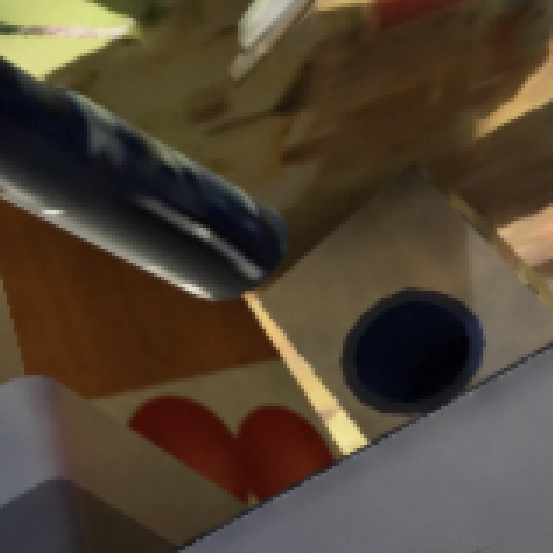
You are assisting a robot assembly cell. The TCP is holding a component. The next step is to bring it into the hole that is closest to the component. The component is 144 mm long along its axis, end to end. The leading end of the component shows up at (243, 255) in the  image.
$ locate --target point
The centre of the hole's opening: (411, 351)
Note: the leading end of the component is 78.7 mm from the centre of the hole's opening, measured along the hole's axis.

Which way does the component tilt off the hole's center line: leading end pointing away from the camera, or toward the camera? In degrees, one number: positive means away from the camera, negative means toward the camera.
-7
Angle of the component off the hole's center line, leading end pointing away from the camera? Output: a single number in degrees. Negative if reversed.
-7
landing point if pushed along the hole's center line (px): (425, 360)
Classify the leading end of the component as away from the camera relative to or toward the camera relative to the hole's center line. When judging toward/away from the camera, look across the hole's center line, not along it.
toward
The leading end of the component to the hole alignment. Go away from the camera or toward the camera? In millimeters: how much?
2.6 mm away
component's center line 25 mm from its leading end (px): (146, 199)
